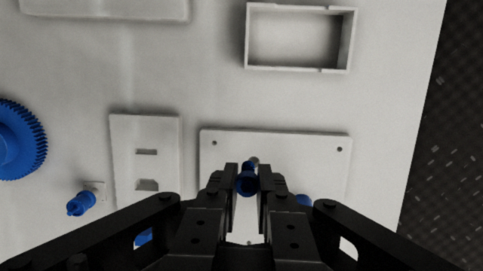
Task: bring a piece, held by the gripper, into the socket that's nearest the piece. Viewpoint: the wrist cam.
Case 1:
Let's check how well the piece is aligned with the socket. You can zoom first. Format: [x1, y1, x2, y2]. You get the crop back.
[210, 110, 310, 210]
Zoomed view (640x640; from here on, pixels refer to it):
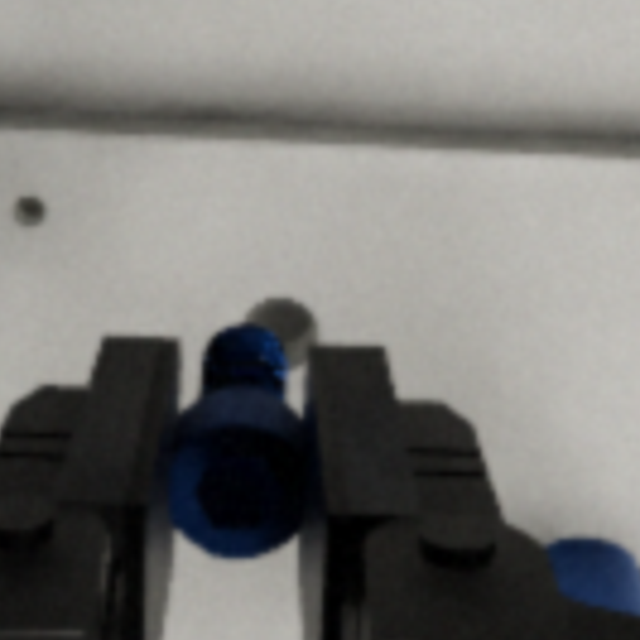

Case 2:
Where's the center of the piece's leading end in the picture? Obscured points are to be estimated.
(244, 361)

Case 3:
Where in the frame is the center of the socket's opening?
(279, 335)

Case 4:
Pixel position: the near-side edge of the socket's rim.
(279, 299)

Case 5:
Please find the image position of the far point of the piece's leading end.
(244, 399)

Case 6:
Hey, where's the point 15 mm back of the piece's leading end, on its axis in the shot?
(241, 425)

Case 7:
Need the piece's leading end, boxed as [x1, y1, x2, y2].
[202, 321, 286, 399]

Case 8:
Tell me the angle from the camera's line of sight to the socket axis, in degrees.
21

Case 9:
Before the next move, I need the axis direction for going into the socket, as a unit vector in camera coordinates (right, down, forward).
[0.03, -0.27, 0.96]

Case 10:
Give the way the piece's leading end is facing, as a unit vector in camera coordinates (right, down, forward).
[0.04, -0.29, 0.96]

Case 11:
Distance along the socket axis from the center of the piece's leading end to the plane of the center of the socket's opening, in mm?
27.2 mm

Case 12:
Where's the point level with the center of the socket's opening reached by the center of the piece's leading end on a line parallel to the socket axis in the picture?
(246, 271)

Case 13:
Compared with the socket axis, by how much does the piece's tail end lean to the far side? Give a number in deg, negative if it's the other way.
1

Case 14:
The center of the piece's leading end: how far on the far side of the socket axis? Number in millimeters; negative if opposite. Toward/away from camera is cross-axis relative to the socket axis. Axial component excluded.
-7.8

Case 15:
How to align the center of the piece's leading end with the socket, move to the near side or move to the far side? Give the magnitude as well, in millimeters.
7.8 mm to the far side
